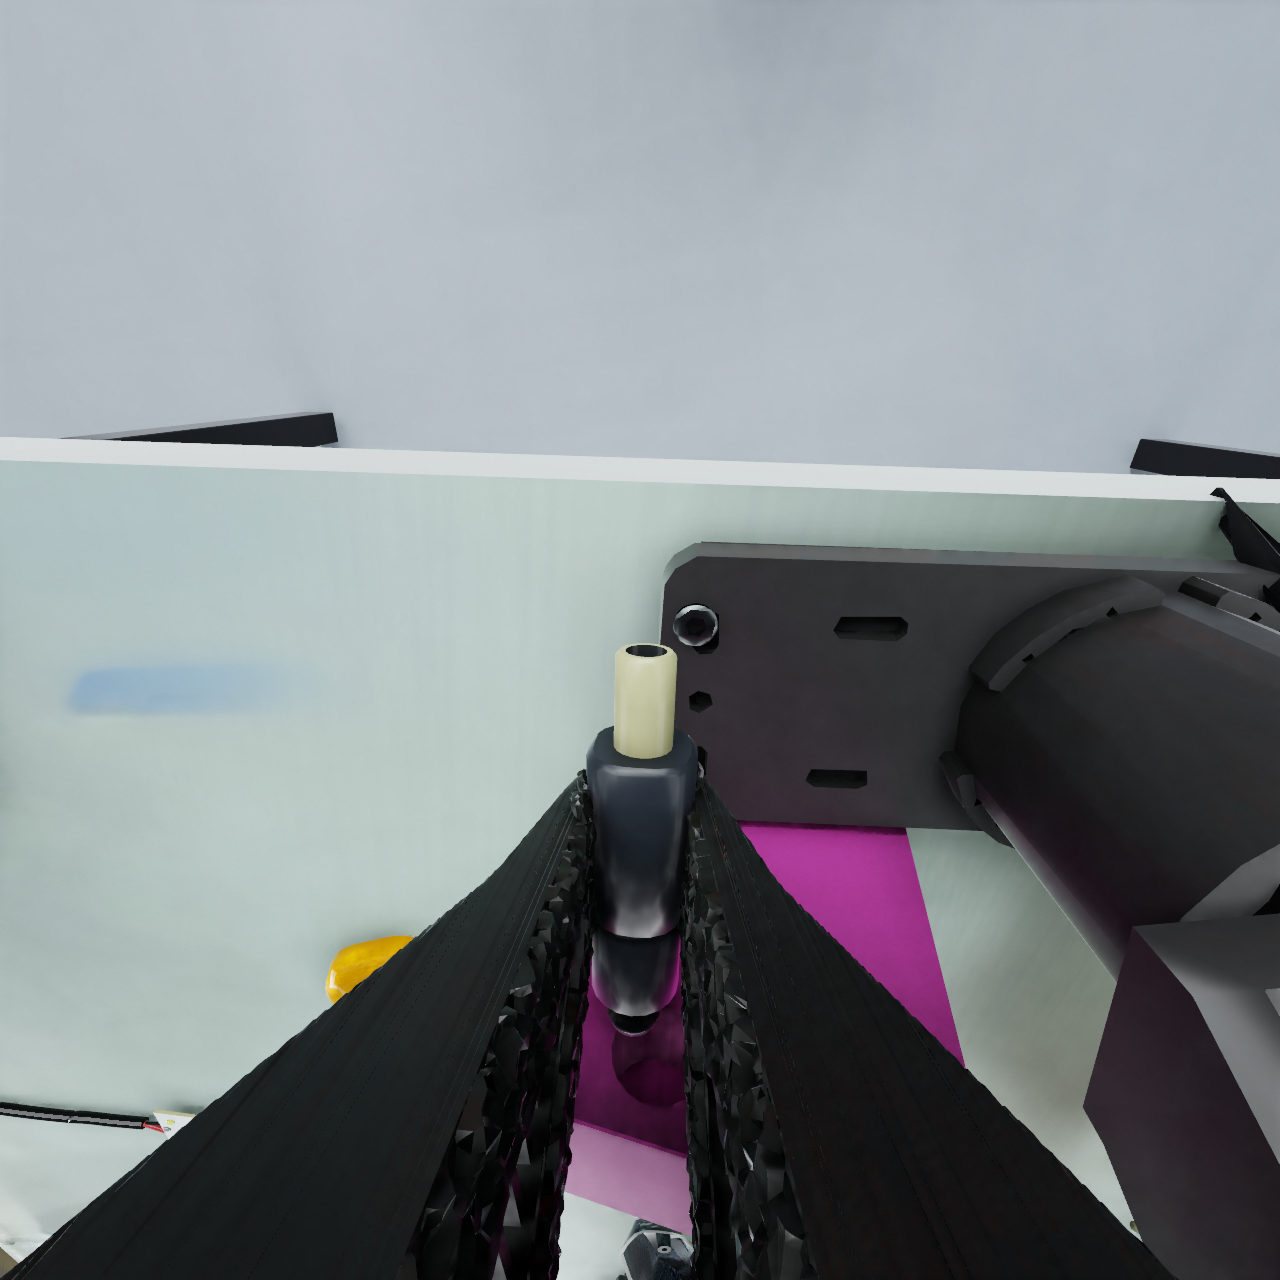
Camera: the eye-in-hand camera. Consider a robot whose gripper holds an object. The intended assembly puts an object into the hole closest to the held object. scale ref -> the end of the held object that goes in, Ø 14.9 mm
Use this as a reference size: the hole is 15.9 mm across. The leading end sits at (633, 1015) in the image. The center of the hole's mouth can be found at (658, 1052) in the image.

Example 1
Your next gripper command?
Tilt the object's tail end 9° toward the camera, pivoting on its leading end. Shift the object 0.47 cm right and 0.40 cm toward the camera. Then slide it straight in.
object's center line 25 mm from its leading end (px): (637, 897)
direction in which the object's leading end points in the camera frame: [-0.03, 0.96, 0.27]
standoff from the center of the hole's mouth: 0.27 cm
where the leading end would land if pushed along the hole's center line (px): (632, 1025)
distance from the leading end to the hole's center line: 0.62 cm
